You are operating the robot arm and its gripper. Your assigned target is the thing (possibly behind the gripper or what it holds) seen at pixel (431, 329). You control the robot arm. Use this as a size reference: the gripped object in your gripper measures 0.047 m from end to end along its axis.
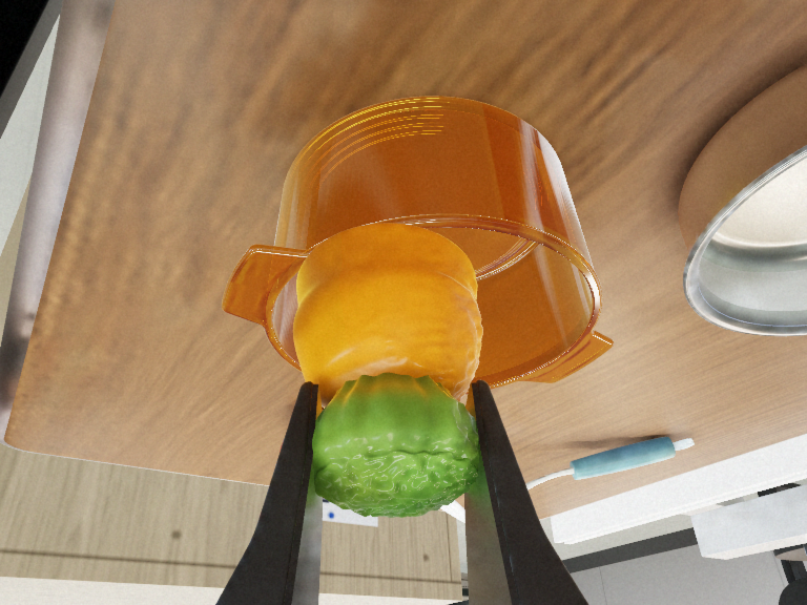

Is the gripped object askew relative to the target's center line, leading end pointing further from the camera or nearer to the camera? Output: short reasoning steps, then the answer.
Leading end at [387, 287]
30 mm back along its center line: [390, 410]
If it were straight, that would be at [390, 421]
The difference has a component of 8.9 px nearer to the camera
At about 2.16 px/mm, that's 8.9 / 2.16 = 4.1 mm
Its tail end leans asin(4.1 / 30) = 8° that way, so its leading end points further from the camera
Final answer: further
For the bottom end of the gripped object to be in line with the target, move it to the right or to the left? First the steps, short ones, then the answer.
Leading end at [387, 287], target at [431, 329]
Gap along the axis ≈ 4.8 mm
Pushed straight in, it lands at [387, 268]
Its miss has a component of 41.2 px to the left
Scale that way ≈ 4.28 px/mm
Offset = 41.2 / 4.28 = 9.6 mm
Final answer: right
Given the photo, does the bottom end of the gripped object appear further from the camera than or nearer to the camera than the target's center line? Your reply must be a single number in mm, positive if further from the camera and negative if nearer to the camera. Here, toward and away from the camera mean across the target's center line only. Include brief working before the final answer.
Leading end at [387, 287], target at [431, 329]
Gap along the axis ≈ 4.8 mm
Pushed straight in, it lands at [387, 268]
Its miss has a component of 62.8 px nearer to the camera
Scale that way ≈ 2.34 px/mm
Offset = 62.8 / 2.34 = 26.8 mm
Final answer: -26.8
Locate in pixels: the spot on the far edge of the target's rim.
[431, 395]
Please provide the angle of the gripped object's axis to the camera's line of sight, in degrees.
48 degrees
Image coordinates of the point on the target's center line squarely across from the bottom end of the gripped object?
[432, 346]
